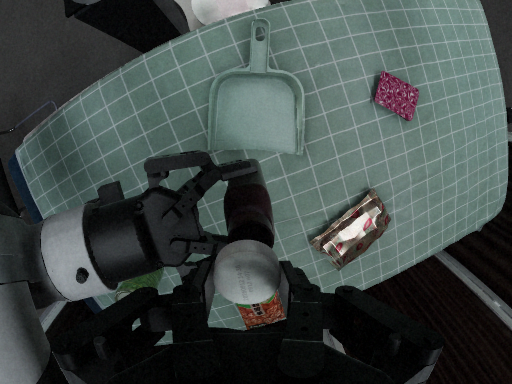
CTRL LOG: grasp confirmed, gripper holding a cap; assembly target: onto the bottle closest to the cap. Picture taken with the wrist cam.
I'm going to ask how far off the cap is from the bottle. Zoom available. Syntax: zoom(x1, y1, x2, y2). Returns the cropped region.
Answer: zoom(180, 190, 310, 320)
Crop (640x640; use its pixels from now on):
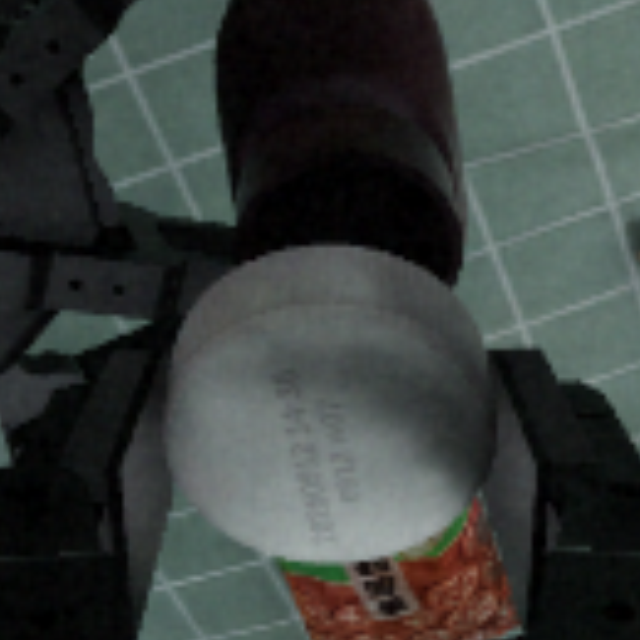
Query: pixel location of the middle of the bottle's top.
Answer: (348, 255)
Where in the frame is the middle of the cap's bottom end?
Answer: (329, 377)
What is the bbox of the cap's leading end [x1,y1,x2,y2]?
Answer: [172, 242, 487, 492]
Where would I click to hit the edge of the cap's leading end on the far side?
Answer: (336, 492)
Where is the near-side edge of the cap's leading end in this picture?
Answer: (322, 242)
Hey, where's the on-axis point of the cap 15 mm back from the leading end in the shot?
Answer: (329, 449)
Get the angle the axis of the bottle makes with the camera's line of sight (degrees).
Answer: 30°
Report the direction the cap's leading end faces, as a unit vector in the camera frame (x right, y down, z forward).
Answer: [-0.03, -0.33, 0.94]
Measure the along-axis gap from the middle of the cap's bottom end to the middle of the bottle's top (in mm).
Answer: 26.6 mm
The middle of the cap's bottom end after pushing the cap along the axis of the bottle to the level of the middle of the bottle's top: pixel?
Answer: (326, 274)
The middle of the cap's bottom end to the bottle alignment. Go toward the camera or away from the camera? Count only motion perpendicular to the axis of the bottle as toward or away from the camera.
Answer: Toward
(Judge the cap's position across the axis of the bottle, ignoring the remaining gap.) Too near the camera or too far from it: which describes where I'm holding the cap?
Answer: Too far from it.
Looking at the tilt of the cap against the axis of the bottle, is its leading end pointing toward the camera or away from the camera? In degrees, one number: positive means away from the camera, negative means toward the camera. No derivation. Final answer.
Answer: -1
